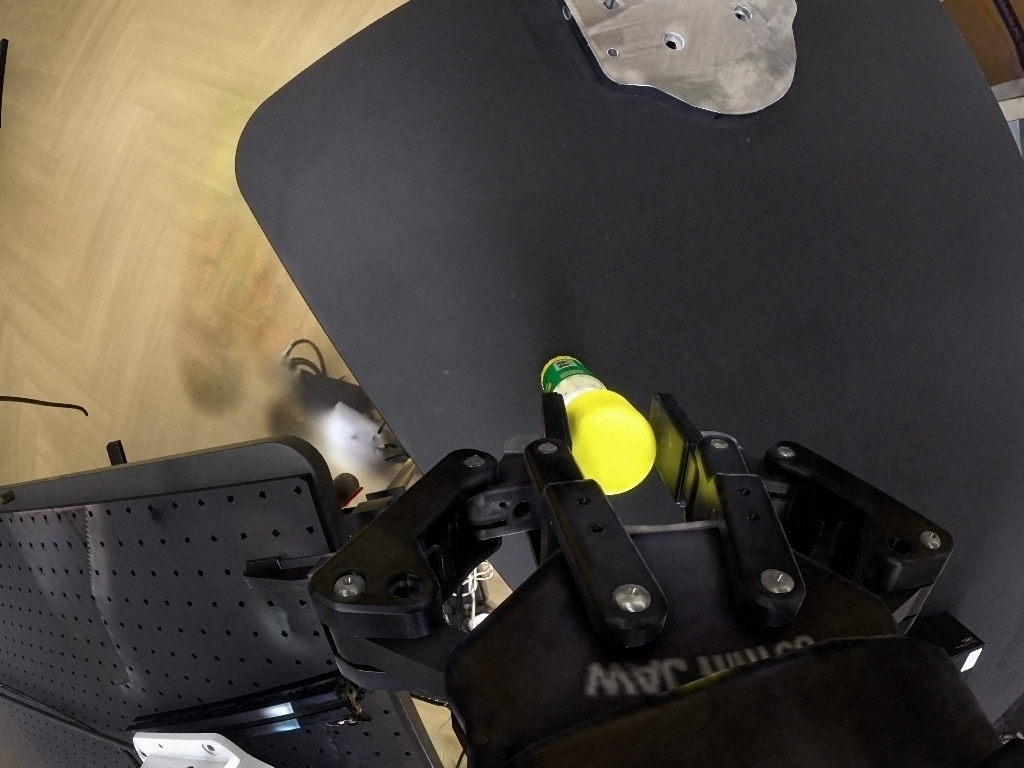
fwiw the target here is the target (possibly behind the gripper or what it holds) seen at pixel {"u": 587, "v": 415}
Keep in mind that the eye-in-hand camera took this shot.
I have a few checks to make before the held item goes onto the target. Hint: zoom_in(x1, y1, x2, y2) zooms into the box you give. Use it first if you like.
zoom_in(510, 370, 640, 500)
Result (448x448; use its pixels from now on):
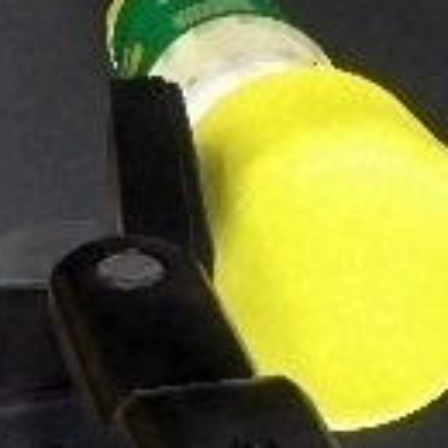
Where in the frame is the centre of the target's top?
(268, 157)
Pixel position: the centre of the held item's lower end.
(303, 204)
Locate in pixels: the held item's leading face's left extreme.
(164, 204)
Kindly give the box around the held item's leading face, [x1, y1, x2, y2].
[164, 67, 439, 335]
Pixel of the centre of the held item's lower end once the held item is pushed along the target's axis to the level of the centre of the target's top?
(264, 144)
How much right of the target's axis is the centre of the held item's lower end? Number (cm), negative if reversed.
-0.05
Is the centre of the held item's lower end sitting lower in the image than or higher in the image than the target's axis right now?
higher
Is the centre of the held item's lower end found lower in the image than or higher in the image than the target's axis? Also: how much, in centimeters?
higher, 0.18 cm
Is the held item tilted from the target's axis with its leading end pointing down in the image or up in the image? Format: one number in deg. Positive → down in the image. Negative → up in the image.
-1
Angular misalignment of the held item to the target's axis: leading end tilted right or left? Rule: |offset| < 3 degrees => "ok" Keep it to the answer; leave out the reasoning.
ok
